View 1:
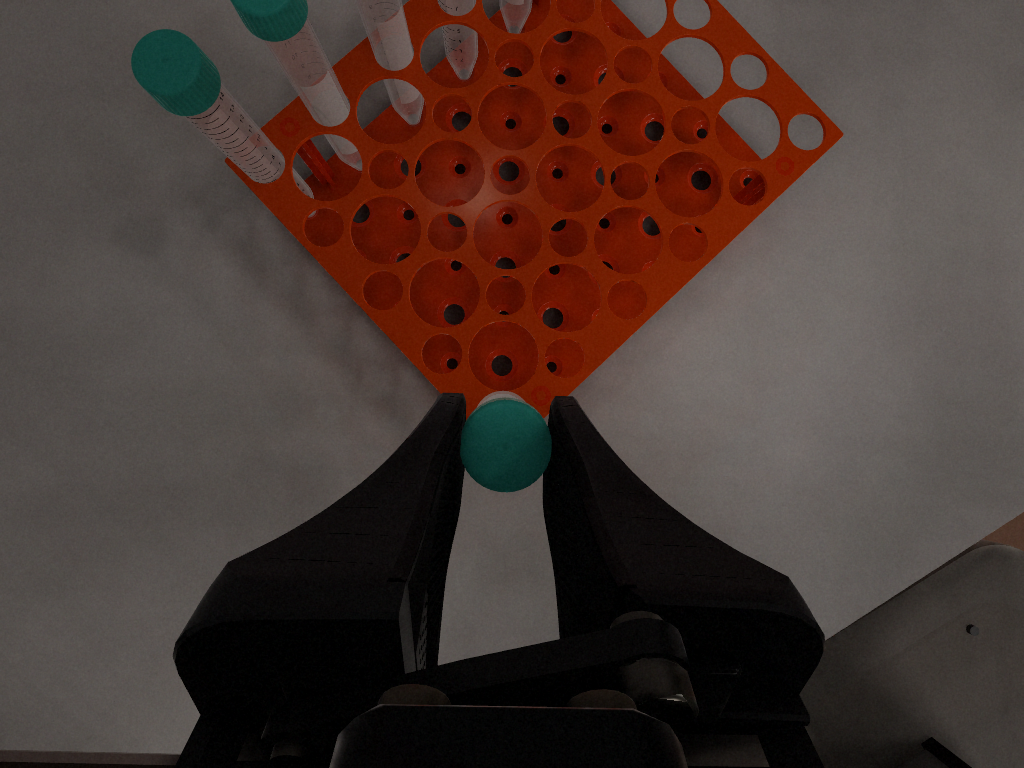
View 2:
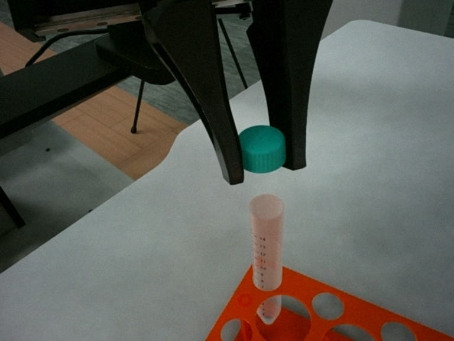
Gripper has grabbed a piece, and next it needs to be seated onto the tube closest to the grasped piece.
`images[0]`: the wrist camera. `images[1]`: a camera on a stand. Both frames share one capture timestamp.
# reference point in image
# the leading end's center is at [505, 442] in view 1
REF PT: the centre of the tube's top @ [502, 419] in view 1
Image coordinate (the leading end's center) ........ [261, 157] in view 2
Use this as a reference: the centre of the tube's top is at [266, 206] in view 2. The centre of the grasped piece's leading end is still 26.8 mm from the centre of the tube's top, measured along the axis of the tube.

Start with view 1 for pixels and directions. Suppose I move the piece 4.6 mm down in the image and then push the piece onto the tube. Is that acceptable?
Not yet. That move goes the wrong way. Move the piece 4.6 mm up in the image. Then push it straight on.
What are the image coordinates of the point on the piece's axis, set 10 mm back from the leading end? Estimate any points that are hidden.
[505, 446]
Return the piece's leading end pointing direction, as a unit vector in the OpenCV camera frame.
[-0.02, 0.03, 1.00]
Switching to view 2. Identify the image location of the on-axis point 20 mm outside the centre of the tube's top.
[265, 175]
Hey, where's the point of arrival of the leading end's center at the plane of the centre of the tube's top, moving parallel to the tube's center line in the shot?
[262, 200]
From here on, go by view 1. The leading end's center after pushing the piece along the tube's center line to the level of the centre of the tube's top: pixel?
[503, 435]
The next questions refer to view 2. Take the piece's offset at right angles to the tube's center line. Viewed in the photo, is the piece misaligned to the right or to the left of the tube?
Left
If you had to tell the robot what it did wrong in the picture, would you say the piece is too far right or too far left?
I'd say it's too far left.
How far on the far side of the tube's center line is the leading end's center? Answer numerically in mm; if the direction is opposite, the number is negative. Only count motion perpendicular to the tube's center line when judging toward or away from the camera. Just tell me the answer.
4.2
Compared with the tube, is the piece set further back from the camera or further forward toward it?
Further back
